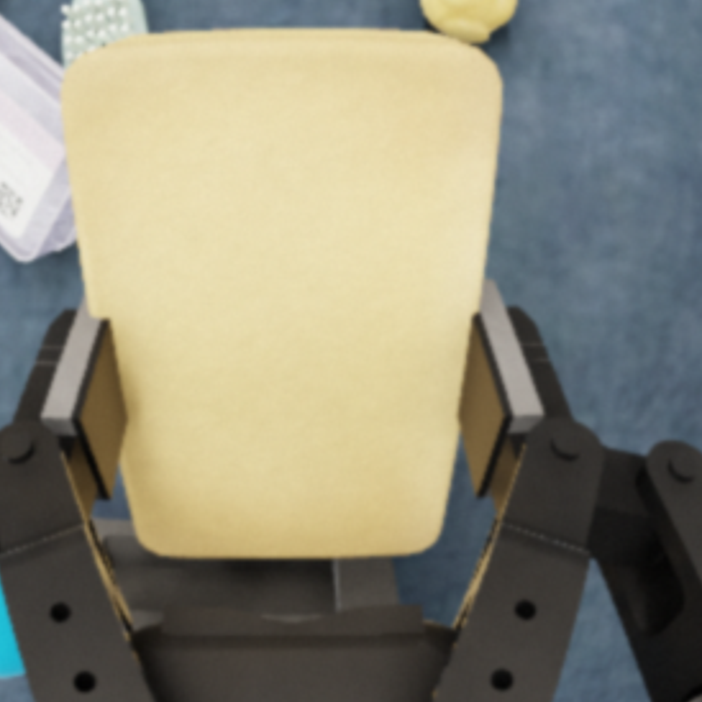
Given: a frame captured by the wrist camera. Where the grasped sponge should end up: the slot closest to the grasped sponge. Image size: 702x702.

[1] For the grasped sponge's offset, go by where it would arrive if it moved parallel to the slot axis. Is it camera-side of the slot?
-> Yes.

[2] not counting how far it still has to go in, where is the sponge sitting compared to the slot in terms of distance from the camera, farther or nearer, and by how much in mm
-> nearer, 10.6 mm

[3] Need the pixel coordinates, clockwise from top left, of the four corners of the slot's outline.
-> (104, 534), (335, 539), (340, 615), (81, 605)

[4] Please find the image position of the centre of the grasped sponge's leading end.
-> (288, 518)

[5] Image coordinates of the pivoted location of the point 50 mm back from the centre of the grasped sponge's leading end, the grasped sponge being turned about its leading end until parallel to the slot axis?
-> (284, 339)

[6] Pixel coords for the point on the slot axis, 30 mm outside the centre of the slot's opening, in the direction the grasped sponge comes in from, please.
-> (201, 497)

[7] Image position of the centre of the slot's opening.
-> (212, 574)

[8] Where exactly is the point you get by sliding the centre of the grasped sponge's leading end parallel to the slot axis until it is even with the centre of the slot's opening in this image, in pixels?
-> (291, 596)

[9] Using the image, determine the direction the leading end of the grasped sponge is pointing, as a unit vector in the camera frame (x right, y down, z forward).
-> [0.00, 0.88, 0.48]

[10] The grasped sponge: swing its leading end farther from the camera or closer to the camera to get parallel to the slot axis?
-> Closer

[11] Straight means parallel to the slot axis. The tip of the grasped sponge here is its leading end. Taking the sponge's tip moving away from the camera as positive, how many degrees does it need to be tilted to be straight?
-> -3.2°
